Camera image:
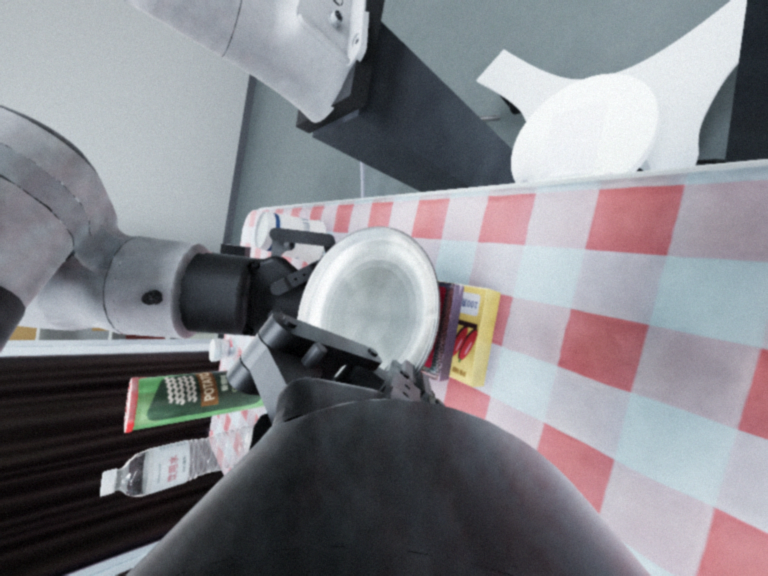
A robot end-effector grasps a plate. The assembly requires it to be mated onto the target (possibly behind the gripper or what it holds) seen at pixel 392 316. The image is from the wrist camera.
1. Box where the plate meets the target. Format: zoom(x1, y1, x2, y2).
zoom(290, 180, 600, 490)
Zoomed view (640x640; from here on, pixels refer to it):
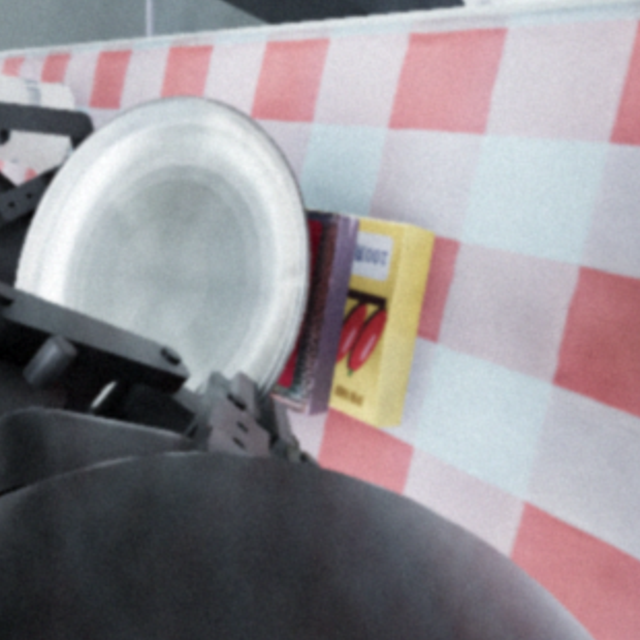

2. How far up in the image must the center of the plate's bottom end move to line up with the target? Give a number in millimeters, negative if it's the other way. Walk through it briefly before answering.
Leading end at (160, 282), target at (212, 281)
Gap along the axis ≈ 46.3 mm
Pushed straight on, it lands at (243, 286)
Its miss has a component of 3.2 px down in the image
Scale that way ≈ 2.27 px/mm
Offset = 3.2 / 2.27 = 1.4 mm
=> 1.4

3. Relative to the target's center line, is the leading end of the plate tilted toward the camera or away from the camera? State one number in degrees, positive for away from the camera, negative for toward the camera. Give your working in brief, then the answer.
If it were straight, the plate would be seen about 50° from end-on
It's seen about 42° from end-on
Its back end leans 50 - 42 = 8° toward the camera, so its leading end points away from the camera
=> 8

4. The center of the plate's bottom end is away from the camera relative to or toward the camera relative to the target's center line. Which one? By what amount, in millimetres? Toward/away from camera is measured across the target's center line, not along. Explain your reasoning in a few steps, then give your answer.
Leading end at (160, 282), target at (212, 281)
Gap along the axis ≈ 46.3 mm
Pushed straight on, it lands at (243, 286)
Its miss has a component of 31.2 px toward the camera
Scale that way ≈ 1.62 px/mm
Offset = 31.2 / 1.62 = 19.3 mm
=> 19.3 mm toward
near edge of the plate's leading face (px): (279, 292)
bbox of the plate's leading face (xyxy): [67, 152, 281, 422]
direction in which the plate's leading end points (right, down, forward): [0.61, 0.26, 0.75]
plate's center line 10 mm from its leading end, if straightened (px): (139, 281)
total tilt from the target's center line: 12 deg
